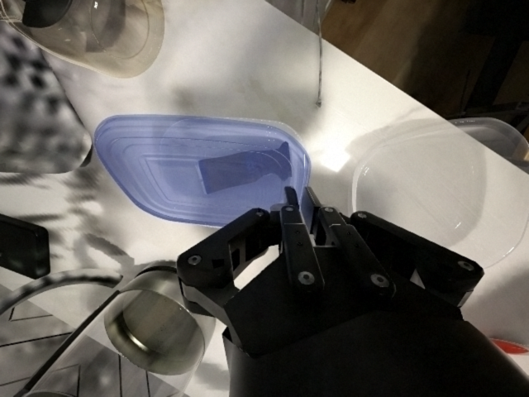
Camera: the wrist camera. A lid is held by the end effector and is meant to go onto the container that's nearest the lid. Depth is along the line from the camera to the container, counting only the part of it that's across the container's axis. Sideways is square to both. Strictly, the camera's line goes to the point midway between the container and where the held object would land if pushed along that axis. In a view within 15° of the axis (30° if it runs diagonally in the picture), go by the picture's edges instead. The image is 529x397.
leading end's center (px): (209,183)
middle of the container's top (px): (229,177)
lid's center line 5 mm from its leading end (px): (207,188)
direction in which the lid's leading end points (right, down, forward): [0.08, -0.78, 0.63]
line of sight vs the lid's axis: 50.5°
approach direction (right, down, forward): [0.14, -0.27, 0.95]

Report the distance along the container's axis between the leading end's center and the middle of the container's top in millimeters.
Can't tell exactly at this size: roughly 22 to 45 mm. A closer look would settle it.
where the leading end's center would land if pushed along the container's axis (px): (224,176)

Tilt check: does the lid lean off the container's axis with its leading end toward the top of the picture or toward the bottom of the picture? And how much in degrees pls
up, 31.8°

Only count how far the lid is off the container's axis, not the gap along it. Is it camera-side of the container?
No.

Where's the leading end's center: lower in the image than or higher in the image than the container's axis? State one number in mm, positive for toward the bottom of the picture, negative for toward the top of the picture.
-4
